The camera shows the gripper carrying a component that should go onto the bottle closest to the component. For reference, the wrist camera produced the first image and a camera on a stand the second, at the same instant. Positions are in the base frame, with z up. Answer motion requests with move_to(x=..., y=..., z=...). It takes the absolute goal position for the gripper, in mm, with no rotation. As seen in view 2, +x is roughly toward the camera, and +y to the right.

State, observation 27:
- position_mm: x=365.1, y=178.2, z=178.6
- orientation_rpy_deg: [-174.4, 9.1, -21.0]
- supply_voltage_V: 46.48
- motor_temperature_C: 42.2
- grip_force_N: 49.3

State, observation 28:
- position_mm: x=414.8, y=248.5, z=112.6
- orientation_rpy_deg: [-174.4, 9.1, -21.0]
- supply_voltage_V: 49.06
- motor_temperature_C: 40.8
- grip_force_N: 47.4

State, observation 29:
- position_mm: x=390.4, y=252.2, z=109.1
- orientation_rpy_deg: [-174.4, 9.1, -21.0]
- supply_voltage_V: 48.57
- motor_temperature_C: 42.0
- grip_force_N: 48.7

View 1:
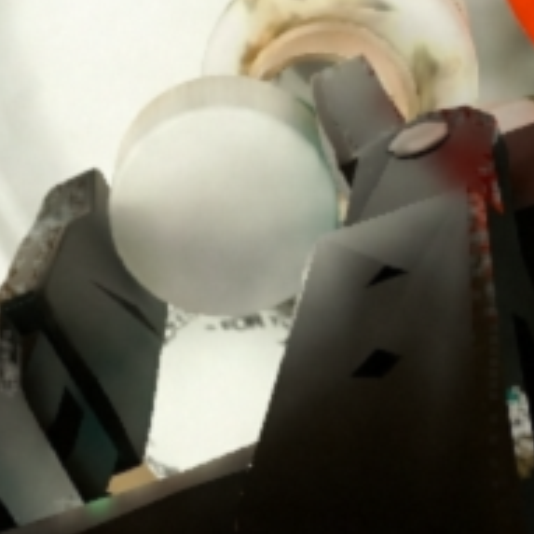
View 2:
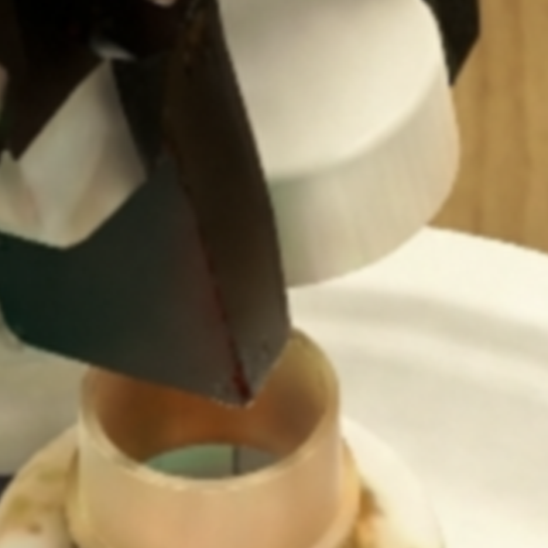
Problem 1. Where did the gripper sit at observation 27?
x=365.1, y=178.2, z=178.6

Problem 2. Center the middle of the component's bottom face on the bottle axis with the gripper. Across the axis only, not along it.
move_to(x=398.4, y=246.7, z=109.1)

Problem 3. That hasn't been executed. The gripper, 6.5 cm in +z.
move_to(x=390.4, y=252.2, z=174.1)
